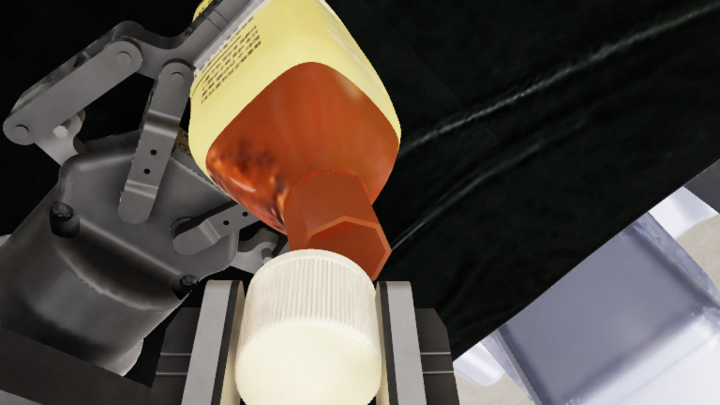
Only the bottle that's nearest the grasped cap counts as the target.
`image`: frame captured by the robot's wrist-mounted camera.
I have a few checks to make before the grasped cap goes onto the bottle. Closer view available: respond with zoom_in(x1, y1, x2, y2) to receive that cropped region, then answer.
zoom_in(170, 85, 490, 405)
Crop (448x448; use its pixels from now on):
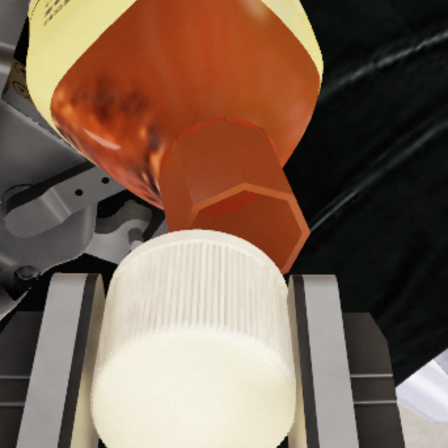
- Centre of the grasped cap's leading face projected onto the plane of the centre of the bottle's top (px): (193, 275)
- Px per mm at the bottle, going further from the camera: 4.3
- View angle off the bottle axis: 41 degrees
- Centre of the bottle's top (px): (243, 241)

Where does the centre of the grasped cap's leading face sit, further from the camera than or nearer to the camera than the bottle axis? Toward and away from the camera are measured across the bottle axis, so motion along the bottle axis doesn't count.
Further

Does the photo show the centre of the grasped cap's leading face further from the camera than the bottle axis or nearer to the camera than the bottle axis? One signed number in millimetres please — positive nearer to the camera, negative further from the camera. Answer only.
-4
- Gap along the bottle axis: 7 mm
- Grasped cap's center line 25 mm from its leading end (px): (195, 411)
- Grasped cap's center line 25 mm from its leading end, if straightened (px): (229, 421)

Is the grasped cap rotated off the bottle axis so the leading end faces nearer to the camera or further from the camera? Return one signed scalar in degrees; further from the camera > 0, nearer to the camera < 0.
+9

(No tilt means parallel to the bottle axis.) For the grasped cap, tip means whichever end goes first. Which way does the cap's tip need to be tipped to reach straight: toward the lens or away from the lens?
Toward the lens, by 9°.
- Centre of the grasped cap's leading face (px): (200, 303)

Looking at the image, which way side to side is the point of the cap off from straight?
Right

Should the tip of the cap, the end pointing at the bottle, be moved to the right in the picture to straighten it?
No
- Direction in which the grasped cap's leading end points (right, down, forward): [-0.04, -0.46, 0.89]
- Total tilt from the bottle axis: 13 degrees
